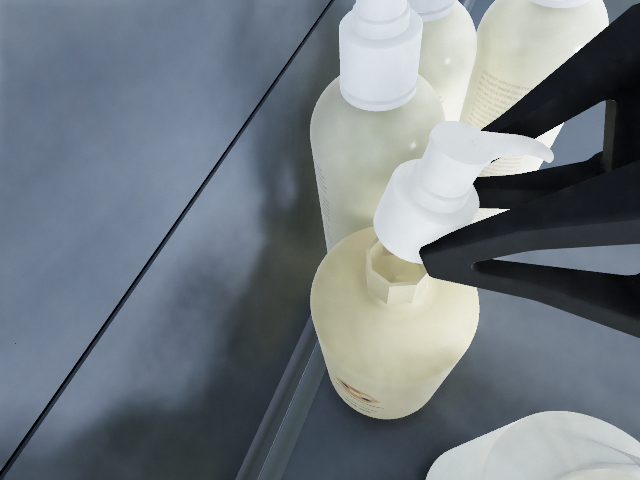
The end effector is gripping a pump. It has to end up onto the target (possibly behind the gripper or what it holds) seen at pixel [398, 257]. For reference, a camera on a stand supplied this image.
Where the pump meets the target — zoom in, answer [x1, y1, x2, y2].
[270, 110, 500, 340]
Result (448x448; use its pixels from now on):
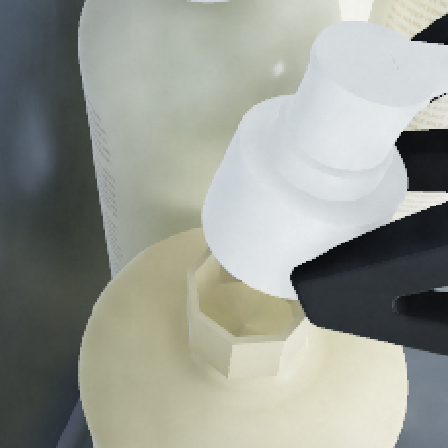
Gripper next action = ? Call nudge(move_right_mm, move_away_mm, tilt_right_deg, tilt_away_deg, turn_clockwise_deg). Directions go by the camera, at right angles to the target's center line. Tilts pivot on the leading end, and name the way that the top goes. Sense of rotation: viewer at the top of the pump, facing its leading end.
nudge(-3.6, -9.0, -12, -7, 0)
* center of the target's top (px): (250, 287)
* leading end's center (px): (280, 230)
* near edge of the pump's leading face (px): (272, 295)
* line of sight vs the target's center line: 29°
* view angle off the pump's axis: 43°
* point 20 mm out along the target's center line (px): (259, 227)
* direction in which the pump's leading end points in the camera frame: [-0.15, 0.57, 0.81]
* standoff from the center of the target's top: 6.6 mm
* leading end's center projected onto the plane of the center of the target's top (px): (276, 249)
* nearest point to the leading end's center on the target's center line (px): (253, 269)
